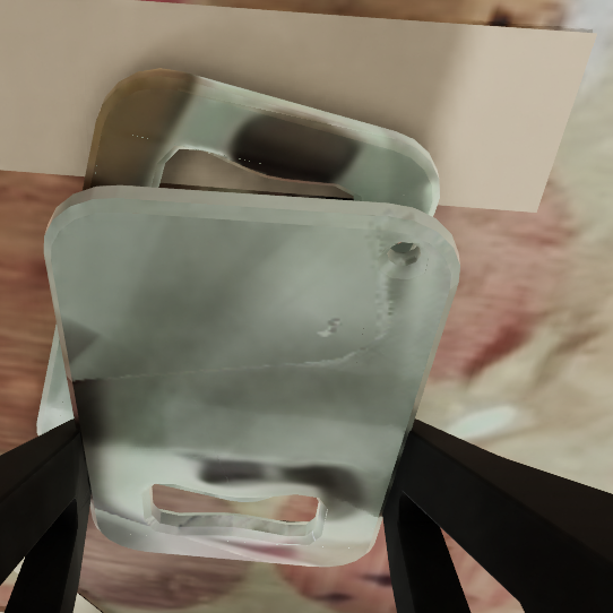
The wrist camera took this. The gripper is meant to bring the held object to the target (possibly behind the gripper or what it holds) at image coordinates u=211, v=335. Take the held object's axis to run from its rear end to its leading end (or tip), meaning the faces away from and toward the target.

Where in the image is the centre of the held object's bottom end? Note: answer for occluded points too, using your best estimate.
(240, 406)

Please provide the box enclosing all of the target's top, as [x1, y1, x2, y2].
[29, 59, 467, 516]

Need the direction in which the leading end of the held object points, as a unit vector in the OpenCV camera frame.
[0.09, -0.74, 0.67]

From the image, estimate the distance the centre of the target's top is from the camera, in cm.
14.1 cm

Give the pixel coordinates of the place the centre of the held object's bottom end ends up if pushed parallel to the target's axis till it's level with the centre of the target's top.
(245, 338)

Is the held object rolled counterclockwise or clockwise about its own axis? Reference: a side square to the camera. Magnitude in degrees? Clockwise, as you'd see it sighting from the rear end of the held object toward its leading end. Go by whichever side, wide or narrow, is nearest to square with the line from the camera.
1 degree counterclockwise

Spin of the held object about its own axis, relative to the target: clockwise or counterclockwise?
counterclockwise

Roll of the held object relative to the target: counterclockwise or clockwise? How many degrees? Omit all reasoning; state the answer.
13 degrees counterclockwise

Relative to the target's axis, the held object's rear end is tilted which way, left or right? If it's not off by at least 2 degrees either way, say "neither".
neither

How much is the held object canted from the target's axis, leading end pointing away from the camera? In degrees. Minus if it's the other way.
-8

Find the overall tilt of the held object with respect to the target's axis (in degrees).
8
